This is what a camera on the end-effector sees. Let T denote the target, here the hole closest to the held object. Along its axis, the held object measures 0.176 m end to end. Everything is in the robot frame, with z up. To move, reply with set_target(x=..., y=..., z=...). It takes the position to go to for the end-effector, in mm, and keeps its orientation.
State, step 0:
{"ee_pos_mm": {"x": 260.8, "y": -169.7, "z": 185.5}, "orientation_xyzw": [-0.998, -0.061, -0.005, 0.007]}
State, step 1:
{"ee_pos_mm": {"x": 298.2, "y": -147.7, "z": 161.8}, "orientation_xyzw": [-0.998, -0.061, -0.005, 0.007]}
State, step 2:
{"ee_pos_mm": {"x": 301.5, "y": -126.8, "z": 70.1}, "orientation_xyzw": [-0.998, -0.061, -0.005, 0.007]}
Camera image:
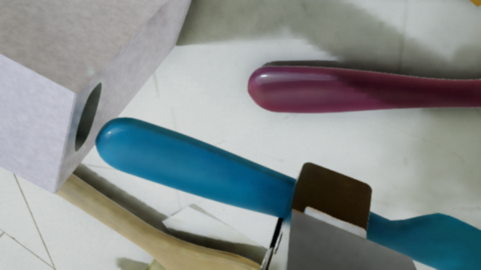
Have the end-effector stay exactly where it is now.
set_target(x=301.5, y=-126.8, z=70.1)
